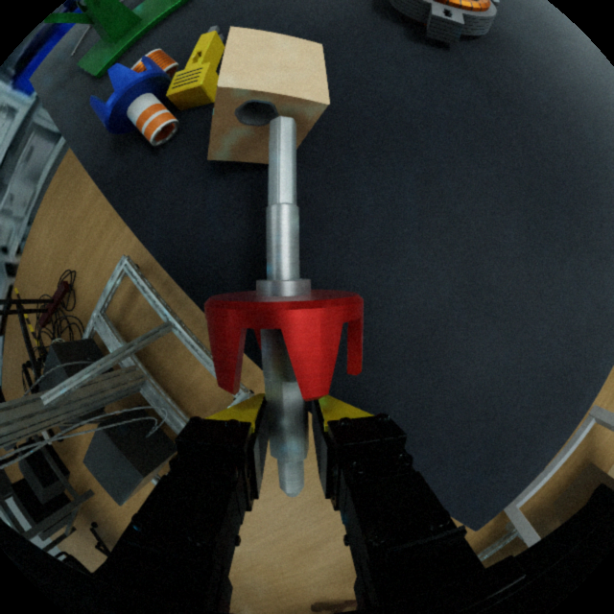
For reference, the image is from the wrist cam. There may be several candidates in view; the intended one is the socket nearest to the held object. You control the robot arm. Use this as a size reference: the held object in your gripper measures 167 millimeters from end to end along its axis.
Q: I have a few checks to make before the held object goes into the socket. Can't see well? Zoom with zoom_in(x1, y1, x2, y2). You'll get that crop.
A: zoom_in(200, 50, 360, 210)
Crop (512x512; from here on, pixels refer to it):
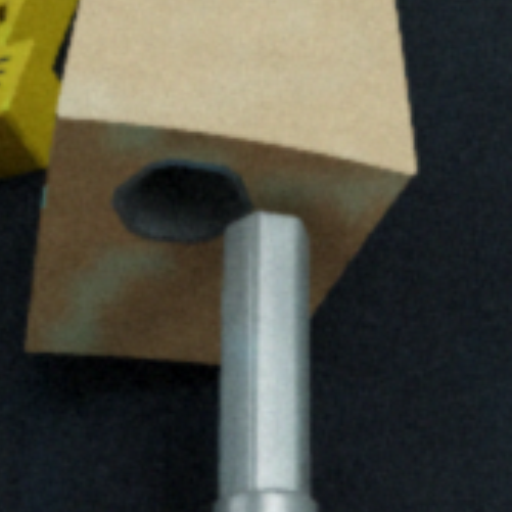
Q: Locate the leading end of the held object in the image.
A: [266, 228]
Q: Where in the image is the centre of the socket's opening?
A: [182, 204]
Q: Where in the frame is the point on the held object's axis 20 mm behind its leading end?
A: [265, 364]
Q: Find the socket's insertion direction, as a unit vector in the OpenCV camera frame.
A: [-0.04, -1.00, -0.01]
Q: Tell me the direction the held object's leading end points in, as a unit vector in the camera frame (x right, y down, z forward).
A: [-0.01, -0.99, -0.13]
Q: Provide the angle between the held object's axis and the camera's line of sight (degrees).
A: 58°
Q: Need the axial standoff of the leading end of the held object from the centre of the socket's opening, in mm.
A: 5.0 mm
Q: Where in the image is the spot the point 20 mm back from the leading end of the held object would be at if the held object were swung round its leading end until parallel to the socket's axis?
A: [267, 356]
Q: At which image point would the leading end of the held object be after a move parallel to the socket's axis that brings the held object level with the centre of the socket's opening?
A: [266, 200]
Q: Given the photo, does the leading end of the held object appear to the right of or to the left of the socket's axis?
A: right
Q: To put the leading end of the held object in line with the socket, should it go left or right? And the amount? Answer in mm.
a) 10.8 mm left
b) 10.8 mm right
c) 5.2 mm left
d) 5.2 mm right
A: a
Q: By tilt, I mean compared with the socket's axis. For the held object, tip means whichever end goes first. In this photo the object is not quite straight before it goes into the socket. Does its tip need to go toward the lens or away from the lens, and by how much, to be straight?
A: Away from the lens, 7°
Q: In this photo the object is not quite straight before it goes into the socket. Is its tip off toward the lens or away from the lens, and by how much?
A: Toward the lens, 7°
